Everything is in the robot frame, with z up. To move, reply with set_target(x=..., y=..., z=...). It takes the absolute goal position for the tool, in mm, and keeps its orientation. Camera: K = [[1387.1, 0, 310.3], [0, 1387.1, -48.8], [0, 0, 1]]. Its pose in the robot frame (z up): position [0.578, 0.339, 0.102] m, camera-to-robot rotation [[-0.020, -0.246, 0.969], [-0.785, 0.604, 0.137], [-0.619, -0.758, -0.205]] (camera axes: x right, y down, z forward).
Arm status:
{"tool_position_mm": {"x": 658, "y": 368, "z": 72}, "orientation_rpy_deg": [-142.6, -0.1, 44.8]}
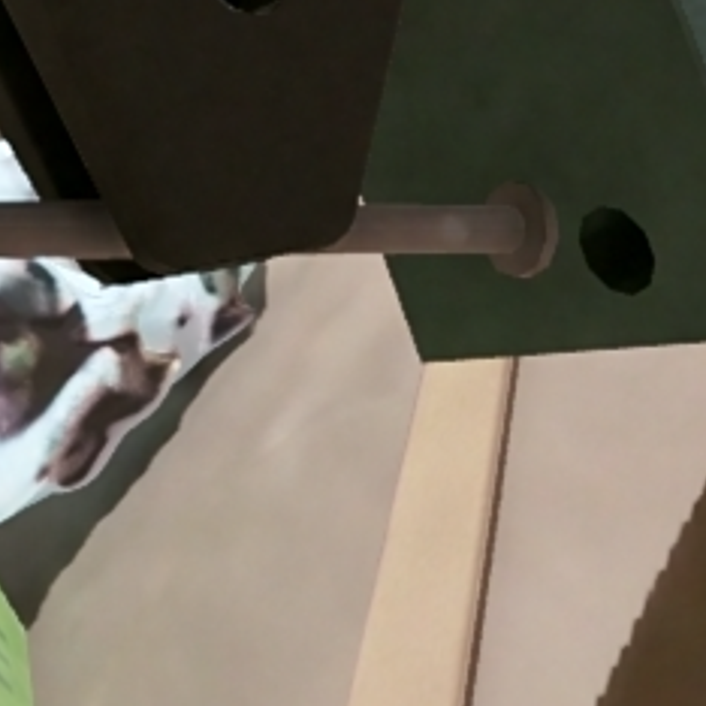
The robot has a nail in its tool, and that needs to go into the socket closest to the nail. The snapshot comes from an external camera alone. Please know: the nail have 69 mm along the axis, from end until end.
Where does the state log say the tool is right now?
{"x": 658, "y": 368, "z": 72}
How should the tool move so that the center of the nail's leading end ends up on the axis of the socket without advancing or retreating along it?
set_target(x=658, y=372, z=67)
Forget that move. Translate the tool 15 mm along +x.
set_target(x=673, y=368, z=72)
